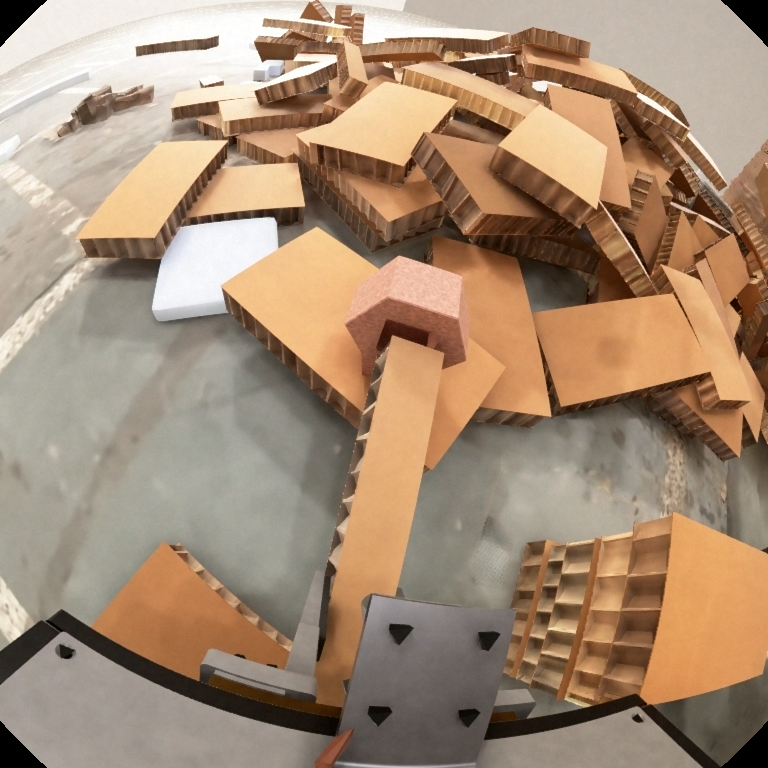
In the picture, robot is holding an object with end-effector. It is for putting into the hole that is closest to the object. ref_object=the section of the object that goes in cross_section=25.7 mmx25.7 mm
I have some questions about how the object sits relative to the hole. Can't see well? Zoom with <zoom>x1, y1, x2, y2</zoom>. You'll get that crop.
<zoom>200, 260, 530, 590</zoom>
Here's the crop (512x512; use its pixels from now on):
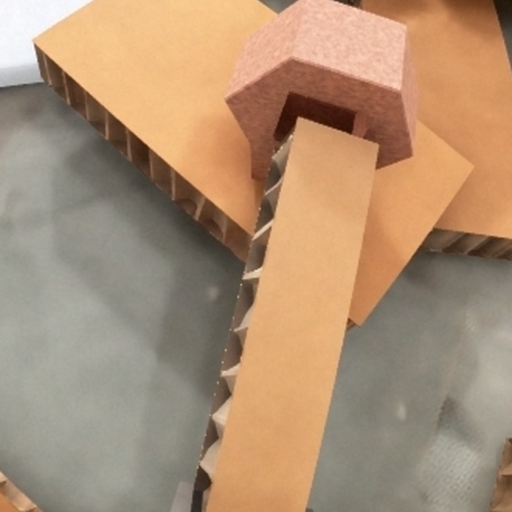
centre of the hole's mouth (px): [320, 128]
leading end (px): [324, 145]
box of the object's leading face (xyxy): [274, 116, 379, 170]
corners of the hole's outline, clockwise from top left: [289, 91], [375, 117], [347, 162], [271, 139]
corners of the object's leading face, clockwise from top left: [298, 116], [379, 144], [346, 170], [274, 146]
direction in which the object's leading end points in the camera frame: [0.21, -0.92, 0.32]
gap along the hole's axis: 0.004 m
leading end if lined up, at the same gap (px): [318, 139]
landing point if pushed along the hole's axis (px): [326, 135]
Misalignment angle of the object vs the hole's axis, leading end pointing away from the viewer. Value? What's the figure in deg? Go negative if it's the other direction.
-10.3
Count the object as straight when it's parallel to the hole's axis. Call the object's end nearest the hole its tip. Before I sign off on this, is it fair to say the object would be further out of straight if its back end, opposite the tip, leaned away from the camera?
Yes
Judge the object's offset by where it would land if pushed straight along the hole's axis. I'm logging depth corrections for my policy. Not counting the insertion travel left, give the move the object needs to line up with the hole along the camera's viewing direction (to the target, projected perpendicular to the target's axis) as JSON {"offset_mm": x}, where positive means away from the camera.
{"offset_mm": -3}
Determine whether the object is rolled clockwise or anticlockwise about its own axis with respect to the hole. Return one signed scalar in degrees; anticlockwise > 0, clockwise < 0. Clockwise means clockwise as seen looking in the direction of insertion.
-6.3
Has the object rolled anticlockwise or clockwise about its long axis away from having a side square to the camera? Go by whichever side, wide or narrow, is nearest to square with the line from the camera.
clockwise
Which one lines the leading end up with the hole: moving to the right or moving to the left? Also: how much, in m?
left, 0.002 m
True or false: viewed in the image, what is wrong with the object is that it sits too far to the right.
True
